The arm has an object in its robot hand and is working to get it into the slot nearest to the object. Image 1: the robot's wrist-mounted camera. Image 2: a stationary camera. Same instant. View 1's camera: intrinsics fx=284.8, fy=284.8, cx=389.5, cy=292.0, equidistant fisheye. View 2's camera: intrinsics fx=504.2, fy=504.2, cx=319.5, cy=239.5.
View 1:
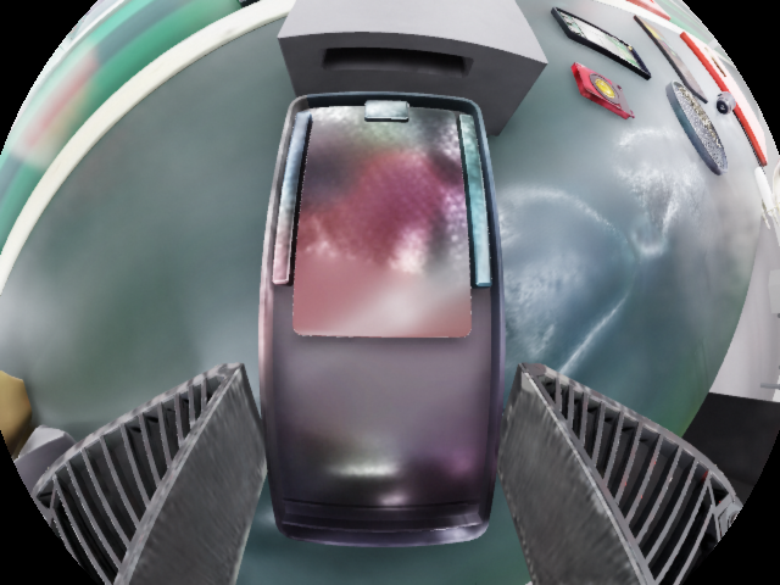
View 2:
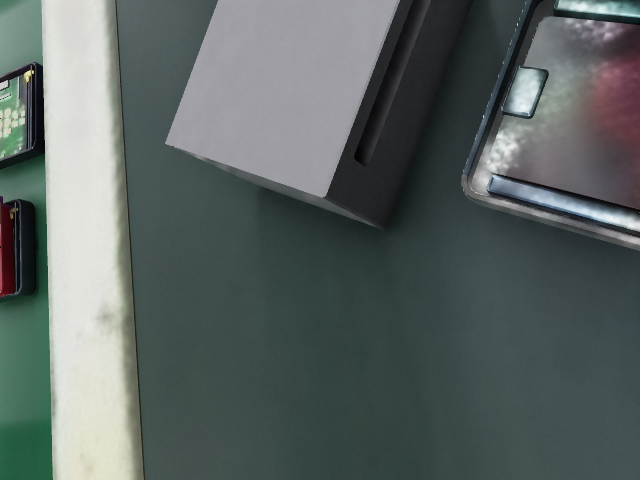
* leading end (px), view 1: (385, 101)
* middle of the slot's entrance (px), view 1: (396, 59)
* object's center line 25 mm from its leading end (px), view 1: (383, 176)
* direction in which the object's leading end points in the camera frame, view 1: [0.01, -0.99, 0.12]
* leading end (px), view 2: (495, 93)
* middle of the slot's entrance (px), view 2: (395, 70)
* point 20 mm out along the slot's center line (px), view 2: (467, 85)
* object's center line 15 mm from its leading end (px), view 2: (564, 106)
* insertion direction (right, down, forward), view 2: [-0.84, -0.33, 0.44]
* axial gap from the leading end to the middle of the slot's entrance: 0.0290 m
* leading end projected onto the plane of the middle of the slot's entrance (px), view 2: (383, 70)
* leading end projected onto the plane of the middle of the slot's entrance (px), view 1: (387, 44)

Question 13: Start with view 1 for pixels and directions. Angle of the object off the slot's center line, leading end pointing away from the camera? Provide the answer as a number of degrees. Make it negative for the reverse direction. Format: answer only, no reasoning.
1

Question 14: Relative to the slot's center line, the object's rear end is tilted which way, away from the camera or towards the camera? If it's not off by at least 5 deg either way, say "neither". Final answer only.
neither

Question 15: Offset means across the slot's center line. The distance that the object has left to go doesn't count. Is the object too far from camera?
No

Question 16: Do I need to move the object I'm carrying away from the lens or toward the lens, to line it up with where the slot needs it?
I need to move it away from the lens.

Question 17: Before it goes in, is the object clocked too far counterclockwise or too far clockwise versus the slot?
counterclockwise

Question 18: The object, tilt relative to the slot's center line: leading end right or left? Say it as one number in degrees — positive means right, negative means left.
0

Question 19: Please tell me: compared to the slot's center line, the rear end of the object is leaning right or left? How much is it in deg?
0 deg

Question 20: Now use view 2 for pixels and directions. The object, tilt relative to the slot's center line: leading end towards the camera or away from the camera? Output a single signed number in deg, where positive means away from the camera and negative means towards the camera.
1
